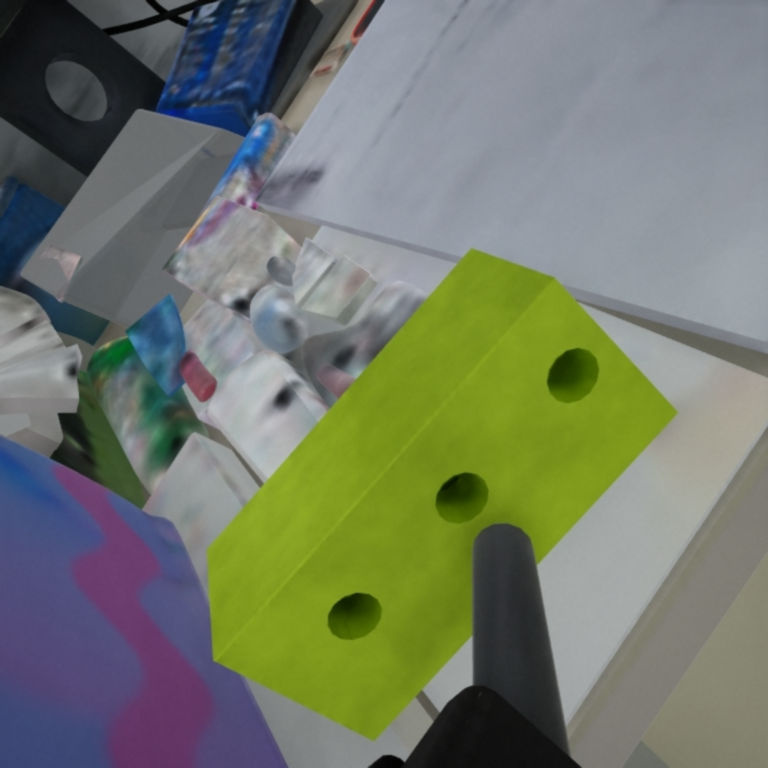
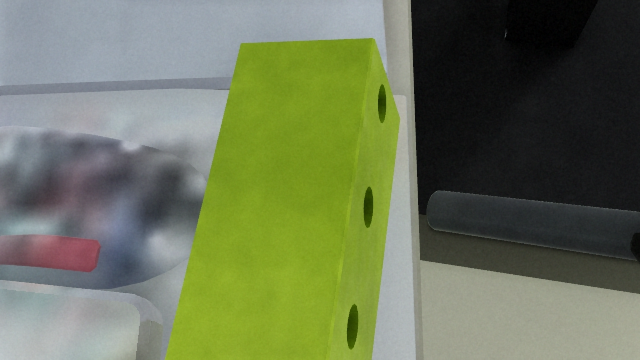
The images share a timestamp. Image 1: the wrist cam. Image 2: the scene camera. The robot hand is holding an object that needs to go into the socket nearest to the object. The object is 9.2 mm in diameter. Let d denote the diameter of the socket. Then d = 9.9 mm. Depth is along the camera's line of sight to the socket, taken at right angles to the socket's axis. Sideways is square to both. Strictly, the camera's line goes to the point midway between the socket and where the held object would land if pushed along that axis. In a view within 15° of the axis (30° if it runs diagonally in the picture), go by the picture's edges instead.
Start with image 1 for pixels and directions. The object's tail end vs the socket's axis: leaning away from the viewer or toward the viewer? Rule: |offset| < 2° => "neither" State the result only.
Toward

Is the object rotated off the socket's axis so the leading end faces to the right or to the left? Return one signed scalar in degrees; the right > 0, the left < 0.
+16

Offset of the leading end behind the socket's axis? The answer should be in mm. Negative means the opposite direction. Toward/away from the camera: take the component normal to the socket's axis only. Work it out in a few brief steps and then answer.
Image 1: leading end at (502, 547), socket at (462, 498)
Image 2: leading end at (435, 209), socket at (368, 207)
Let g be the gap along the axis, d the offset away from image 1's camera, and s the offset to the right in image 1
s ≈ 0.1 mm
In image 1 it looks 9.4 mm out along the axis: 0.6 g + 0.8 d = 9.4
In image 2 it looks 15.2 mm out along the axis: 0.97 g + 0.19 d + 0.13 s = 15.2
Solving: g = 15.7 mm, d = 0.0 mm
So: 0.0
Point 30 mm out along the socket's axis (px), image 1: (548, 607)
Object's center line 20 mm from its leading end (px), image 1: (510, 629)
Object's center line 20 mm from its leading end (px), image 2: (518, 220)
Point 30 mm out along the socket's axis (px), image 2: (500, 212)
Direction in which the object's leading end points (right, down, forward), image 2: [-0.75, -0.08, 0.65]
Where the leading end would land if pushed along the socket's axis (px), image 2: (368, 207)
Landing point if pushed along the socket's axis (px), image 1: (463, 498)

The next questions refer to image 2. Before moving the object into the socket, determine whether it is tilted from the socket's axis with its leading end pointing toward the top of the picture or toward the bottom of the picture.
Up
